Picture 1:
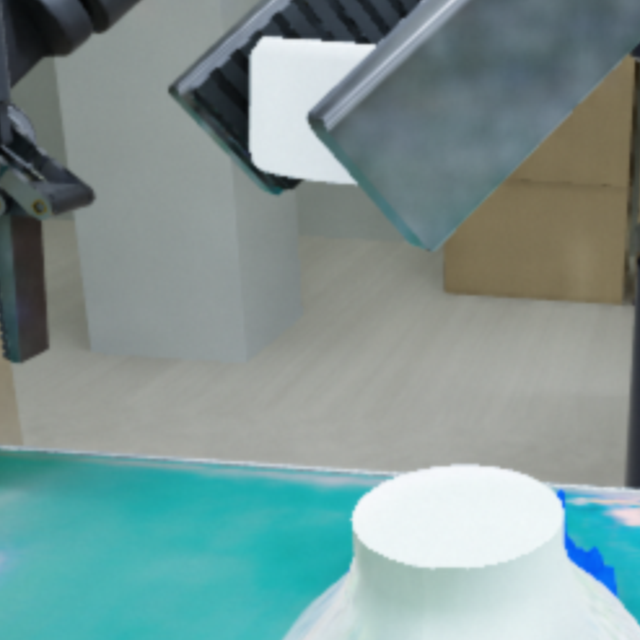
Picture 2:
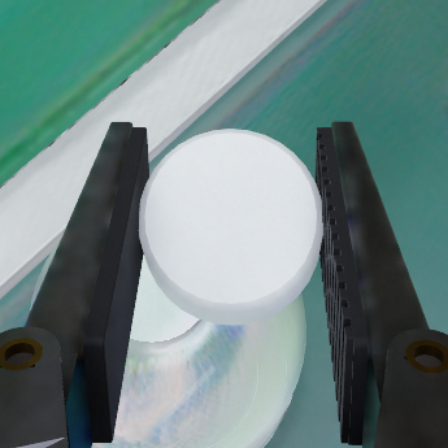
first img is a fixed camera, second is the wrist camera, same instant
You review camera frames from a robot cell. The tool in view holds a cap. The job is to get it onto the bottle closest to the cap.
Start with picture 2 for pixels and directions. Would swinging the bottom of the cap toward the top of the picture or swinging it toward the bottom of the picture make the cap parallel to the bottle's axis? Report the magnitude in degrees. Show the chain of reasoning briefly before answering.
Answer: Bottom at (231, 234)
10 mm back along its center line: (231, 223)
If it were straight, that would be at (230, 220)
The difference has a component of 2.4 px toward the bottom of the picture
At about 5.09 px/mm, that's 2.4 / 5.09 = 0.5 mm
Its rear end leans asin(0.5 / 10) = 3° that way, so its bottom points toward the top of the picture
=> Down, 3°
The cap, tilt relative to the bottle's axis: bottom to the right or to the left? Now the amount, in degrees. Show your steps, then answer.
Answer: Bottom at (231, 234)
10 mm back along its center line: (231, 223)
If it were straight, that would be at (230, 220)
The difference has a component of 1.0 px to the right
At about 5.17 px/mm, that's 1.0 / 5.17 = 0.2 mm
Its rear end leans asin(0.2 / 10) = 1° that way, so its bottom points to the left
=> Left, 1°
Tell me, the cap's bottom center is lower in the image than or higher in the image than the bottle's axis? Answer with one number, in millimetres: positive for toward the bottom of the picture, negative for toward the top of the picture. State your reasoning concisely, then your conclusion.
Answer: Bottom at (231, 234), bottle at (154, 279)
Gap along the axis ≈ 46.5 mm
Pushed straight on, it lands at (238, 282)
Its miss has a component of 3.9 px toward the bottom of the picture
Scale that way ≈ 4.08 px/mm
Offset = 3.9 / 4.08 = 1.0 mm
=> 1.0
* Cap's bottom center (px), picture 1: (383, 168)
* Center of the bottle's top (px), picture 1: (460, 511)
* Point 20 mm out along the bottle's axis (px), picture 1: (460, 383)
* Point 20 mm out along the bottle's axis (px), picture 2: (144, 261)
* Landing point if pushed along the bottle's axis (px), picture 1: (390, 458)
